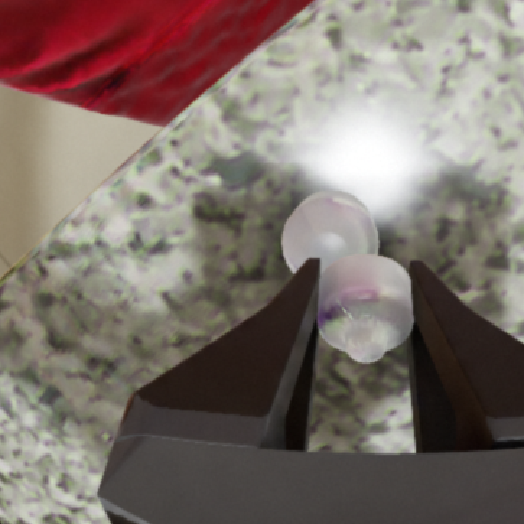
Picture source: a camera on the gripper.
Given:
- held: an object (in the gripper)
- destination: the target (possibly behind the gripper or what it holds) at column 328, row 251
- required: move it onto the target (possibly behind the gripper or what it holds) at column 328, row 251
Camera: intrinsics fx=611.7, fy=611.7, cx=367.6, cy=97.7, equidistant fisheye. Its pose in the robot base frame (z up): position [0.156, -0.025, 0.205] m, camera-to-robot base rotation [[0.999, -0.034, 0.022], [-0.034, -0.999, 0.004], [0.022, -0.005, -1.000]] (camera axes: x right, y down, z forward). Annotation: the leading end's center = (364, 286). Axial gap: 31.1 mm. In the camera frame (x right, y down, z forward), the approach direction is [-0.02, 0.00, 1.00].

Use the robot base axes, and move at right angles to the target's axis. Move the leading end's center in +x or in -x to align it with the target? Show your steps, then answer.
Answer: Move right ≈ -9.8 mm, along [1.00, -0.03, 0.00]
Move down in the image ≈ -1.1 mm, along [-0.03, -1.00, 0.00]
x: -9.8 × 1.0 + -1.1 × -0.03 = -9.8 mm
So: -x

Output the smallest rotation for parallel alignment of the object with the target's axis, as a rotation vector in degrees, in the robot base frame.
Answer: [-28, 1, 0]

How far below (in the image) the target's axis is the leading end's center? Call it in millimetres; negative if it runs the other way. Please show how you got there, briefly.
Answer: Leading end at (364, 286), target at (328, 251)
Gap along the axis ≈ 31.1 mm
Pushed straight on, it lands at (362, 254)
Its miss has a component of 3.5 px down in the image
Scale that way ≈ 3.31 px/mm
Offset = 3.5 / 3.31 = 1.1 mm
So: 1.1

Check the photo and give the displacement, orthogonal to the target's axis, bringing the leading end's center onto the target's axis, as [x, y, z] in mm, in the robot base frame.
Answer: [-9.8, 1.4, 0.0]

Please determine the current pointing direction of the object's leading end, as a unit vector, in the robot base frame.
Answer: [0.01, 0.46, -0.89]

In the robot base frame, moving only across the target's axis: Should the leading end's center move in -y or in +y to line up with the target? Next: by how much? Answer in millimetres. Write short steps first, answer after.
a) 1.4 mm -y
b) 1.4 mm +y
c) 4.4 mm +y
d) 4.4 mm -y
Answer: Move right ≈ -9.8 mm, along [1.00, -0.03, 0.00]
Move down in the image ≈ -1.1 mm, along [-0.03, -1.00, 0.00]
y: -9.8 × -0.03 + -1.1 × -1.0 = 1.4 mm
So: b

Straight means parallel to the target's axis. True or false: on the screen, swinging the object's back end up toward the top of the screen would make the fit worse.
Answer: False

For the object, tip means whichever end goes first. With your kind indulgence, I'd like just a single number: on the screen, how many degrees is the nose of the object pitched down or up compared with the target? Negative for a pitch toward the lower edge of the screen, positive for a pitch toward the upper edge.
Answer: +28°

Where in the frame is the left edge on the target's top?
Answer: (299, 251)

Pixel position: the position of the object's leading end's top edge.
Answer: (365, 251)

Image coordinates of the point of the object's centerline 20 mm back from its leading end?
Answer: (366, 350)

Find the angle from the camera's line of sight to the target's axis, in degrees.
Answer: 14°

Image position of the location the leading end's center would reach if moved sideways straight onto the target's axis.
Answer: (323, 282)

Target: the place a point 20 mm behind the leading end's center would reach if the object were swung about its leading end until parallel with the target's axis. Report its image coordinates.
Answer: (366, 314)
